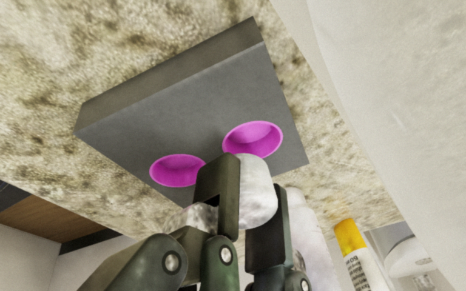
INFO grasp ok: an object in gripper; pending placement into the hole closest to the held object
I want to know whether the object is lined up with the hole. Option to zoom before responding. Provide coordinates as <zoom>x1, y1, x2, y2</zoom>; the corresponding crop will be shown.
<zoom>150, 90, 300, 240</zoom>
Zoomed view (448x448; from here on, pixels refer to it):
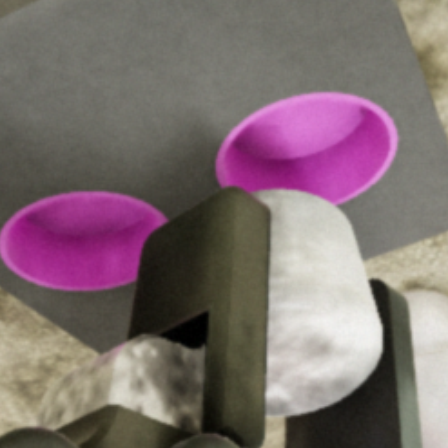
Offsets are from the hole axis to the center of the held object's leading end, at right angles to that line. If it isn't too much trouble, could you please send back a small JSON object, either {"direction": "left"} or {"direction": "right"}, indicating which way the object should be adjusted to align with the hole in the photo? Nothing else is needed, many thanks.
{"direction": "right"}
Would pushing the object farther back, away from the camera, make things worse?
No
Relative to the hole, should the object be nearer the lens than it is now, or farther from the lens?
Farther
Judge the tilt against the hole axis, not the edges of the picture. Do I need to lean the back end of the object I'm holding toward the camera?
No.
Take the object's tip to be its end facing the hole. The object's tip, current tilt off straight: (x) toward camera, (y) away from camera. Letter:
y
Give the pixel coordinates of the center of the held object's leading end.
(268,254)
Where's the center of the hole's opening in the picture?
(307,158)
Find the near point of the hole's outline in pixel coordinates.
(296,101)
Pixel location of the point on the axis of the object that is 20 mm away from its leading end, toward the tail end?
(286,354)
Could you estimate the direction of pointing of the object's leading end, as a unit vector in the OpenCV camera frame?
[-0.11, -0.63, 0.77]
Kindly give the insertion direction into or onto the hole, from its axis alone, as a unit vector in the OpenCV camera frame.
[-0.15, -0.76, 0.64]
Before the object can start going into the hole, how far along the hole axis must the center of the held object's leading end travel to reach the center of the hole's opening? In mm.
20.0 mm
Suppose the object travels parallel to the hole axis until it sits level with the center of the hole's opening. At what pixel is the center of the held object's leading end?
(250,162)
